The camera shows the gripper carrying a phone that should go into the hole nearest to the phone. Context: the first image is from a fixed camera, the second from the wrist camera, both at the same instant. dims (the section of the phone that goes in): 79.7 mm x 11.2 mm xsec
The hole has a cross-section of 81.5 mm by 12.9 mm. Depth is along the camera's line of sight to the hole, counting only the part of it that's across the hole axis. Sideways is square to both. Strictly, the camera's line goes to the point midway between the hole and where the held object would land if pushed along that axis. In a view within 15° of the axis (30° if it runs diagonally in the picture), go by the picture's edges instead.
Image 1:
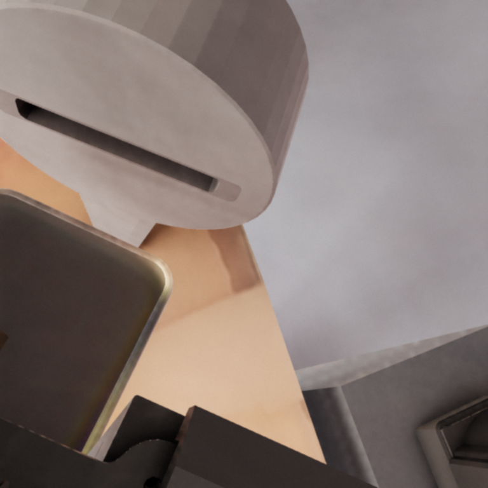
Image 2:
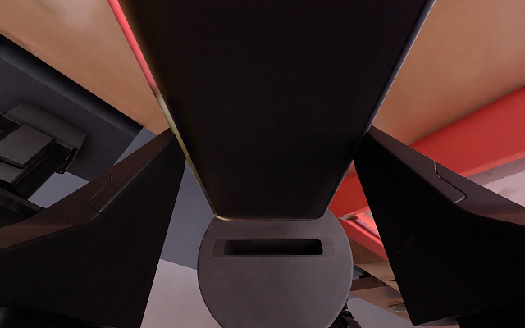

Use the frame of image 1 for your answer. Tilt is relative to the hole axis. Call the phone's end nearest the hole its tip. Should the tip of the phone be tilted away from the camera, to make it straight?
No

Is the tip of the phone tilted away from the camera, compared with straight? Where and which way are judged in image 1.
Yes

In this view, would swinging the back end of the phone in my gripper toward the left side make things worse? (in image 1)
Yes

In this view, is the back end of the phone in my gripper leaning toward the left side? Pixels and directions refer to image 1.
Yes

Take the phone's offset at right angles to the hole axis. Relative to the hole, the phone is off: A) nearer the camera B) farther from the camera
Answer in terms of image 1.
B

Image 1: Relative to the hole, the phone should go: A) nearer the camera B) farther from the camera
A

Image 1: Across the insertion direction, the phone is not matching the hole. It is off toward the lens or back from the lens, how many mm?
Back from the lens, 11.3 mm.
